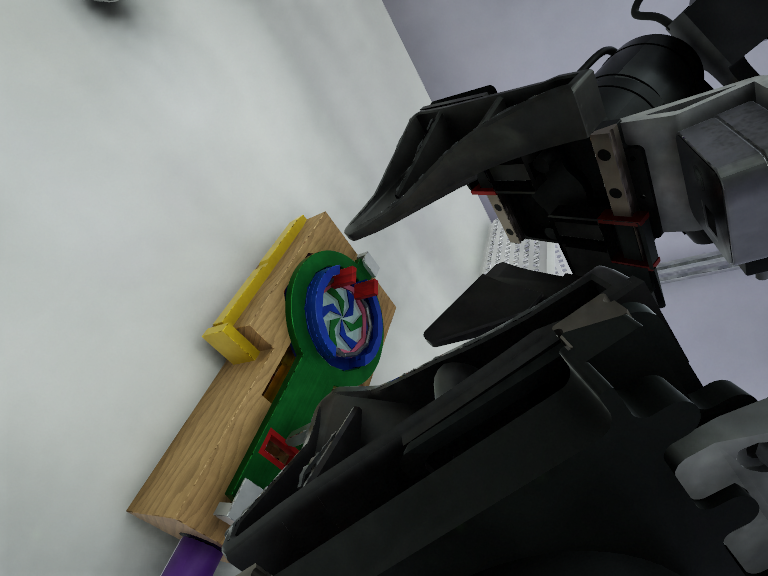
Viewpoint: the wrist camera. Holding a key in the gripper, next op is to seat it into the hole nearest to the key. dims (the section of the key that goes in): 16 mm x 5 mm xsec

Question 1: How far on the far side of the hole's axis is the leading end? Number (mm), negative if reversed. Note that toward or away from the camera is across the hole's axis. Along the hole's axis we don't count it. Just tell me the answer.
2
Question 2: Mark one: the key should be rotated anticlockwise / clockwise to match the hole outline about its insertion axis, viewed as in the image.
anticlockwise
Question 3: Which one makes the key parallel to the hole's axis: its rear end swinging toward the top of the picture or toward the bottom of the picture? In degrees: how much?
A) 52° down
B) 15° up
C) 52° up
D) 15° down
D
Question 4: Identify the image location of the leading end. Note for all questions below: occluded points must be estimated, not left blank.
(295, 450)
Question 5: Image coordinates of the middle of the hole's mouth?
(281, 452)
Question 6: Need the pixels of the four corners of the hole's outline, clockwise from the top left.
(272, 436), (296, 455), (290, 468), (265, 449)
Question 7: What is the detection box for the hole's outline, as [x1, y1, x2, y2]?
[265, 436, 296, 468]
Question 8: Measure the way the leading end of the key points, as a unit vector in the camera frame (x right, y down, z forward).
[-0.75, 0.48, 0.46]
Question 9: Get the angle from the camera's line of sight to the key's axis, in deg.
42
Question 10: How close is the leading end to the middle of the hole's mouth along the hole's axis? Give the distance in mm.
7 mm
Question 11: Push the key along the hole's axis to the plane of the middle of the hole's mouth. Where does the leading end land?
(285, 450)
